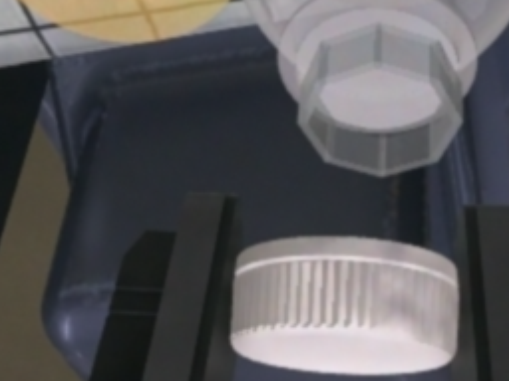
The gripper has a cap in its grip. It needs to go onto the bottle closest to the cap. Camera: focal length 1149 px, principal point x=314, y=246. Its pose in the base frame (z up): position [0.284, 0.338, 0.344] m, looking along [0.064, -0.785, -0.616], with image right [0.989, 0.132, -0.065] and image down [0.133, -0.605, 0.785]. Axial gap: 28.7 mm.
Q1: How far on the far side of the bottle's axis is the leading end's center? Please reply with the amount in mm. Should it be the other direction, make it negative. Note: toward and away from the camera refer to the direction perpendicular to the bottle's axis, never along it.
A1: -1.8

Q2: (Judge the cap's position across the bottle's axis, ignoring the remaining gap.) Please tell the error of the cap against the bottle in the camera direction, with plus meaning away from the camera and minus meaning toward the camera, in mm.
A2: -1.8 mm

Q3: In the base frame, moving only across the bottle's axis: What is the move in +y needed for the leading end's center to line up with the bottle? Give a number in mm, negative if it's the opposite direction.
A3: -1.3

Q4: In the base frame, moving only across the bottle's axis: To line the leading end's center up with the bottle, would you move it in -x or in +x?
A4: +x

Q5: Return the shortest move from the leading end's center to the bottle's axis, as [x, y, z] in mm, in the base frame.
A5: [3.9, -1.3, 0.0]

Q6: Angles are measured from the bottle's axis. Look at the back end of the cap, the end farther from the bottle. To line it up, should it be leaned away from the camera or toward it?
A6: Toward it

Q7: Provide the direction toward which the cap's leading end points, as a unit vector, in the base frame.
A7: [-0.05, 0.38, -0.92]
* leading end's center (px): x=346, y=266
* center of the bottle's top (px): x=380, y=121
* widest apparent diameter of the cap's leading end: 222 px
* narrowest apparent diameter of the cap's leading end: 57 px
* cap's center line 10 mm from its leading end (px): x=342, y=340
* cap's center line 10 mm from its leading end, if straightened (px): x=342, y=329
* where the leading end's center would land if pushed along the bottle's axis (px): x=355, y=111
